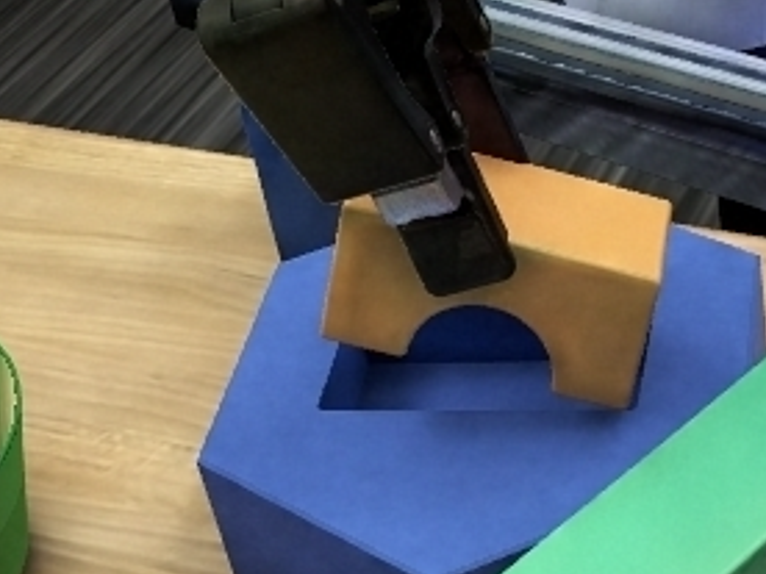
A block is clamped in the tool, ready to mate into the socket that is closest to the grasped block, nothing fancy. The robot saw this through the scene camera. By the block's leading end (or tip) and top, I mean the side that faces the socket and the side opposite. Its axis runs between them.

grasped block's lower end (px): (484, 332)
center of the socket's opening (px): (489, 352)
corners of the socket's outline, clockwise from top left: (353, 301), (655, 296), (638, 409), (315, 411)
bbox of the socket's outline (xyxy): [315, 296, 655, 411]
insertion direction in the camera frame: [0.12, 0.82, 0.56]
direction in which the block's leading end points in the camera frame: [-0.23, 0.84, 0.49]
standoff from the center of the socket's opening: 14.5 mm
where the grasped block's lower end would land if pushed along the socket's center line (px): (493, 376)
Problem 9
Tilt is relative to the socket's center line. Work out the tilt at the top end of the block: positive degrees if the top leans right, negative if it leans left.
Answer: +20.6°
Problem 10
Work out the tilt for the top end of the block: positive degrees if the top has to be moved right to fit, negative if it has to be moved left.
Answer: -20.6°
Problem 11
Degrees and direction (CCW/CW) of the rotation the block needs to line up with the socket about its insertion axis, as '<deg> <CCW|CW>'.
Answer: 2.2 CW
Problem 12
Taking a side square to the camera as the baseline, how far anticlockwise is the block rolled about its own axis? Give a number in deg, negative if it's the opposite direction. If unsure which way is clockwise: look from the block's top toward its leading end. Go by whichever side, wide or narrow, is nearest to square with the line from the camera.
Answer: 0.7
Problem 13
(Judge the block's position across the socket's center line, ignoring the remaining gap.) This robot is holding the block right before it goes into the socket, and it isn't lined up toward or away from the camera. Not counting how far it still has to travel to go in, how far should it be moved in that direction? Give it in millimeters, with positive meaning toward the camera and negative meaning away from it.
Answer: -9.3 mm
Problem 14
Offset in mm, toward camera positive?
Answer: 9.3 mm
